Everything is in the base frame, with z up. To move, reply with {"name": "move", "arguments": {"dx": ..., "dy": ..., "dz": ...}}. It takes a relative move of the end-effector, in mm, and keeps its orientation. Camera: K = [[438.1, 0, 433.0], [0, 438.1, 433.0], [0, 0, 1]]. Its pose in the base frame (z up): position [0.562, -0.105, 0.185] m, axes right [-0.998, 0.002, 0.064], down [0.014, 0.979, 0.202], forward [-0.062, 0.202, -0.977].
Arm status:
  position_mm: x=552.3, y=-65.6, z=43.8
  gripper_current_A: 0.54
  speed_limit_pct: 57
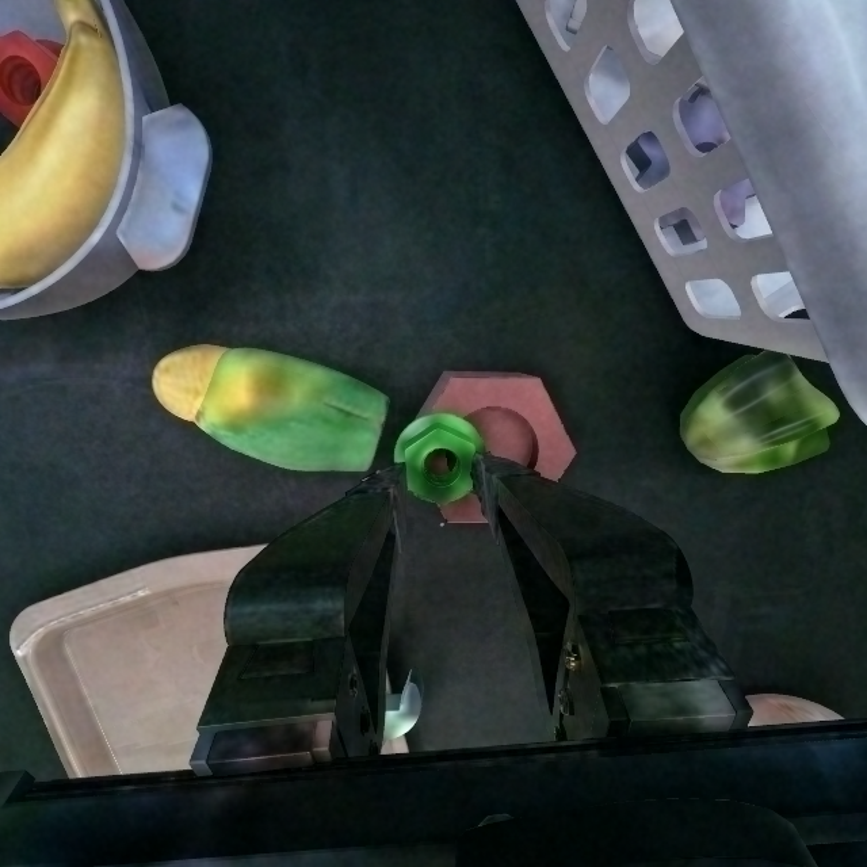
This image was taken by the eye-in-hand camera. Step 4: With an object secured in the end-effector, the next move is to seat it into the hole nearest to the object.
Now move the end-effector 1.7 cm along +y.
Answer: {"name": "move", "arguments": {"dx": 0.0, "dy": 17.0, "dz": 0.0}}

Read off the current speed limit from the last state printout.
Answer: 57%

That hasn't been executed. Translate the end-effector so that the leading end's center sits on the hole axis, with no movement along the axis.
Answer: {"name": "move", "arguments": {"dx": -19.4, "dy": -1.4, "dz": 0.0}}
